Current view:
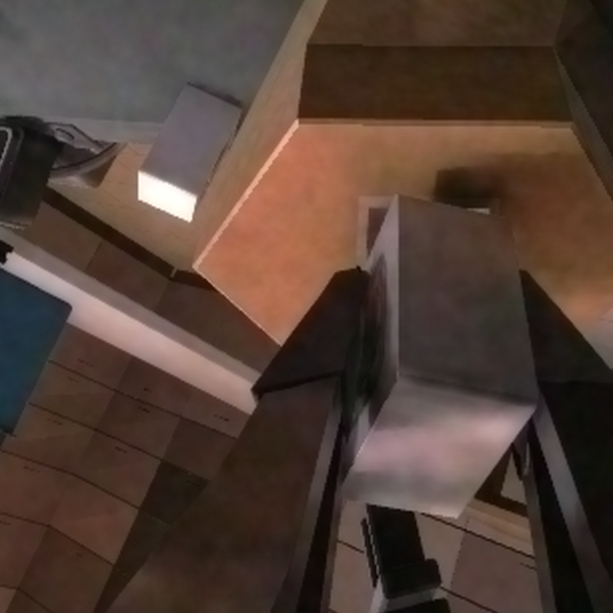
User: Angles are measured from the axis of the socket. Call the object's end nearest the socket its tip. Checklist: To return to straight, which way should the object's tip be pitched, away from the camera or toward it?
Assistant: The tip should be pitched 3.0° toward the camera.
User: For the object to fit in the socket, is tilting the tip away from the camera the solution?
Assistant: No
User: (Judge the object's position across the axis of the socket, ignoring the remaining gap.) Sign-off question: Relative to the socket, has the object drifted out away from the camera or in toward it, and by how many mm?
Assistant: In toward the camera, 8.4 mm
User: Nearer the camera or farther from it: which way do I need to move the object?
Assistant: Farther from it.
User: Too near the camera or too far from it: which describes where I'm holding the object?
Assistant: Too near the camera.
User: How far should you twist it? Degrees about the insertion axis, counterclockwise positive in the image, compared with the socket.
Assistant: +15.5
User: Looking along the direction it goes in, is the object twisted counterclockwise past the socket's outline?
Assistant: No.
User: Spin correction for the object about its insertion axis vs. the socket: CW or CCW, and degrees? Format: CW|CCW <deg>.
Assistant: CCW 15.5
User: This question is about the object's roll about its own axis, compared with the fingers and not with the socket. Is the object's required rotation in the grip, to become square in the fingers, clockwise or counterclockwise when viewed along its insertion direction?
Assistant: Counterclockwise
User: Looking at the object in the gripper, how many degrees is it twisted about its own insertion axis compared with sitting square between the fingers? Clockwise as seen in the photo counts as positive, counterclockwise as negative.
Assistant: 16.5°
